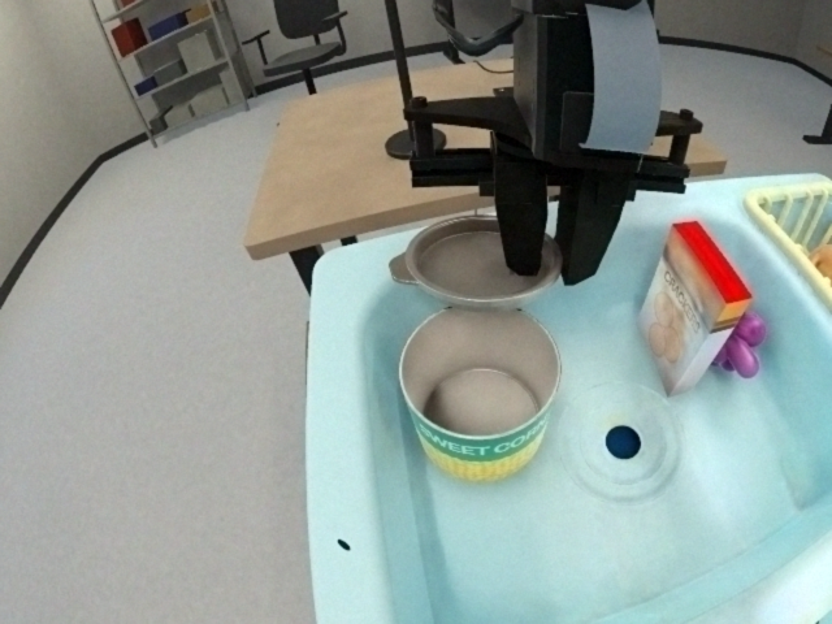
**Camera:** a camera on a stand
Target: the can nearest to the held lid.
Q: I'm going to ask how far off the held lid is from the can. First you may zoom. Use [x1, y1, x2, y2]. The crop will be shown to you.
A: [310, 140, 710, 540]
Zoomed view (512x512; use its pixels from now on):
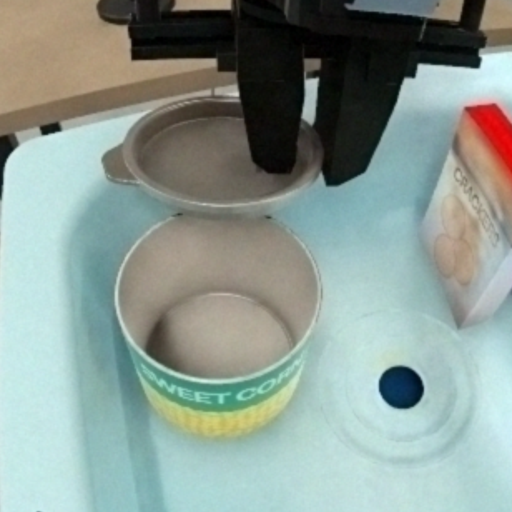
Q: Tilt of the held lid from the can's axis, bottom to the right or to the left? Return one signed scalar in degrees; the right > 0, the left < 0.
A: -3
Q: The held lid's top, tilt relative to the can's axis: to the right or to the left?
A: Right
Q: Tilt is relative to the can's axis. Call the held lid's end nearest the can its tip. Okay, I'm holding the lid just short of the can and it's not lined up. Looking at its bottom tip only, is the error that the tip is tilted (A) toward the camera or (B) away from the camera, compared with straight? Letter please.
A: A
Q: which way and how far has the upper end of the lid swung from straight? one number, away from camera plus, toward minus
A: +9°
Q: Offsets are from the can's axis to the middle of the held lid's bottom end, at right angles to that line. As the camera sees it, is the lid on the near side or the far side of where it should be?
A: the far side
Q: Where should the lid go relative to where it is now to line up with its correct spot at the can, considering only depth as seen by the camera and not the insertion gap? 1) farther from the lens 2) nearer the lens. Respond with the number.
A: 2
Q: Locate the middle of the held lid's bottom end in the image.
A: [222, 164]
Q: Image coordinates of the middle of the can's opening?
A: [217, 284]
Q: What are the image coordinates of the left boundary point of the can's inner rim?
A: [118, 286]
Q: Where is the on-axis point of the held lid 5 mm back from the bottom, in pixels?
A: [223, 151]
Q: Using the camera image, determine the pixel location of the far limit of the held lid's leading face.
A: [219, 121]
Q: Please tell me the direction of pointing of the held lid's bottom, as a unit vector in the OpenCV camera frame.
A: [0.09, 0.75, 0.65]
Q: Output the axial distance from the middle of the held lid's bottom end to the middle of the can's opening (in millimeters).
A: 10.2 mm
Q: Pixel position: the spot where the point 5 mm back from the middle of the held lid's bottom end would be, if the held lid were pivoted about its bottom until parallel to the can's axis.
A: [222, 153]
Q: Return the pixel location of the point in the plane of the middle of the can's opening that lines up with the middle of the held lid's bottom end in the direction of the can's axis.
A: [223, 187]
